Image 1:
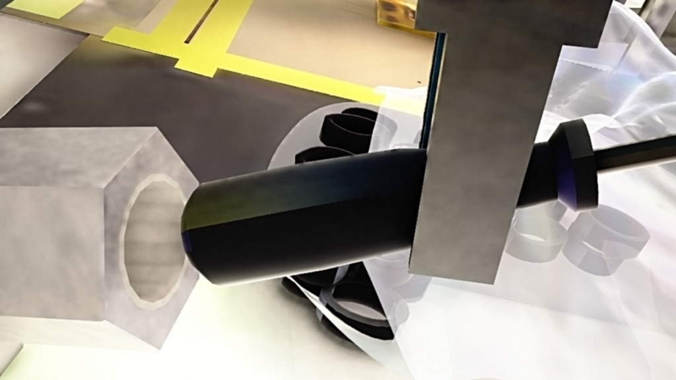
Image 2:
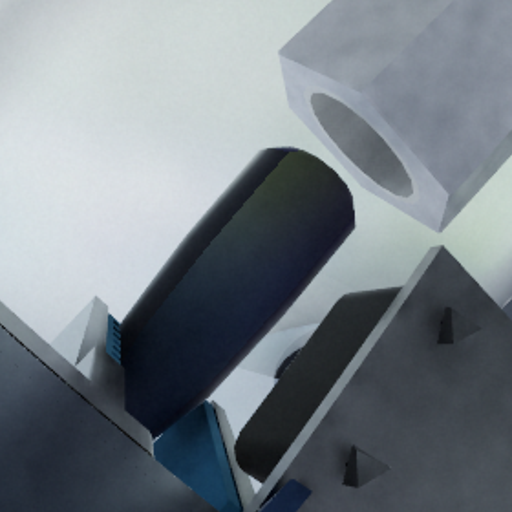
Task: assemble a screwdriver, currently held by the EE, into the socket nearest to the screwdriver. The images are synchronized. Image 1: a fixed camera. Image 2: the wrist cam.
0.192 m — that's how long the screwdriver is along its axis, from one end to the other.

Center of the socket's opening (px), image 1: (159, 240)
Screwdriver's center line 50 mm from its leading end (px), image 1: (399, 198)
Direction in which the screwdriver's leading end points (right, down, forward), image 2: [0.59, -0.73, 0.34]
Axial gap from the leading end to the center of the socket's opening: 13.9 mm
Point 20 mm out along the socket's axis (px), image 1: (232, 242)
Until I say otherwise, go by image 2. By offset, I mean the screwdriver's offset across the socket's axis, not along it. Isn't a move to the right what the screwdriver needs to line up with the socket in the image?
Yes
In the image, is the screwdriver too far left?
Yes
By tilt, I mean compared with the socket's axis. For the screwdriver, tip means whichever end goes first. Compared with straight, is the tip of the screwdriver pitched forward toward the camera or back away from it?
The tip is pitched back away from the camera.
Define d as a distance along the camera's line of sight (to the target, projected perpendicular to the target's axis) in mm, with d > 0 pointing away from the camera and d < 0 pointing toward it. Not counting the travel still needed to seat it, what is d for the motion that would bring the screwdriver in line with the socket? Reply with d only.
4.5
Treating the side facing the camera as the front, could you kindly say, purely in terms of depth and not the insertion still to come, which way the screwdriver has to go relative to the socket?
Toward the back
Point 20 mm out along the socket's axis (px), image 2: (302, 207)
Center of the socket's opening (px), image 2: (361, 146)
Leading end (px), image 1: (203, 236)
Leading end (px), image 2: (318, 180)
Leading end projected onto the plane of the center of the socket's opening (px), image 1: (150, 234)
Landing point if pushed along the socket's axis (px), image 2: (360, 137)
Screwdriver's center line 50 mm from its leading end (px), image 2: (175, 352)
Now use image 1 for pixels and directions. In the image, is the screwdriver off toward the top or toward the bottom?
Top
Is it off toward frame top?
Yes
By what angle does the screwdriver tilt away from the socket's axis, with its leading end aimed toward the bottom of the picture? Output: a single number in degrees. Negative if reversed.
+11.0
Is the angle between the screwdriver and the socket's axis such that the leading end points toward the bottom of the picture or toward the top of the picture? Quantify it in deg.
Down, 11.0 deg
